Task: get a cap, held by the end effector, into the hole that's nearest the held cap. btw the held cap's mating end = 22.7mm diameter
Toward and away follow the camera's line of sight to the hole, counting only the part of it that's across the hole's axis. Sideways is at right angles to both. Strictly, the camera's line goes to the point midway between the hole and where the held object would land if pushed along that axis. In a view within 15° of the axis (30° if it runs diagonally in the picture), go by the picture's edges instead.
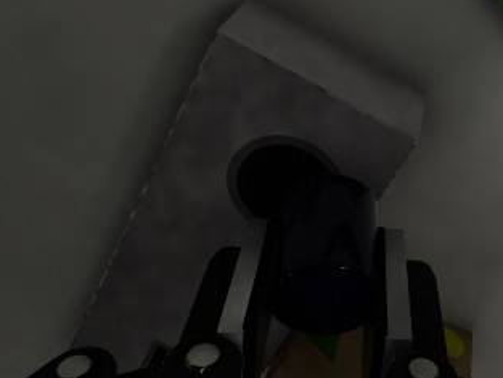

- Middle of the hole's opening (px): (285, 188)
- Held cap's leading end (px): (329, 208)
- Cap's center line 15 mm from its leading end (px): (326, 258)
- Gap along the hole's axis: 7 mm
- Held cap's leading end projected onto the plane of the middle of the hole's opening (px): (335, 192)
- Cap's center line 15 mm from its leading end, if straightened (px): (315, 250)

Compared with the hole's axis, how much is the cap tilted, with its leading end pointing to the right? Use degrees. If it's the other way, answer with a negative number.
-11

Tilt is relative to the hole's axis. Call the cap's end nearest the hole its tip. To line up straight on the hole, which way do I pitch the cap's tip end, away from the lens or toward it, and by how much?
Away from the lens, 6°

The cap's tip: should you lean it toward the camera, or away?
away
